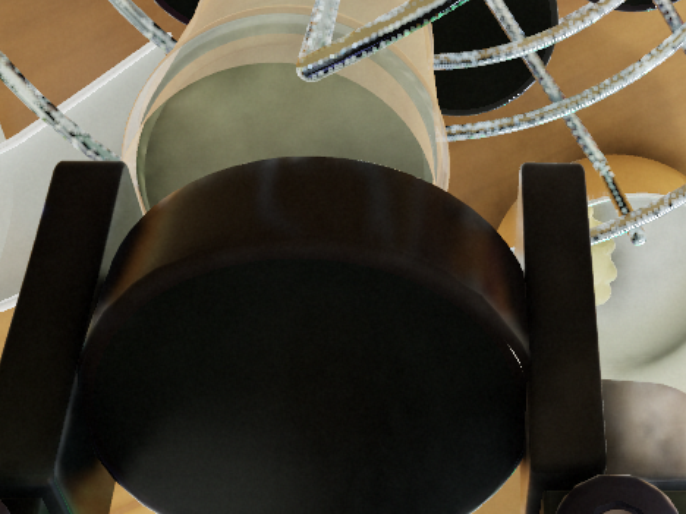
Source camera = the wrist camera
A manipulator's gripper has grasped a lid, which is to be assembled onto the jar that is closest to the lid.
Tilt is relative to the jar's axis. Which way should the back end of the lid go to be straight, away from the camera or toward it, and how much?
Toward the camera, 17 degrees.
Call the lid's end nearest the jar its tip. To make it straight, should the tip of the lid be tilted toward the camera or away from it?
The tip should be tilted 17° away from the camera.
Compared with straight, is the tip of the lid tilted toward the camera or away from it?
The tip is tilted 17° toward the camera.
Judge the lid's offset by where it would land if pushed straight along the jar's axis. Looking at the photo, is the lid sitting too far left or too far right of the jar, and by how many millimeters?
Too far right, 6.9 mm
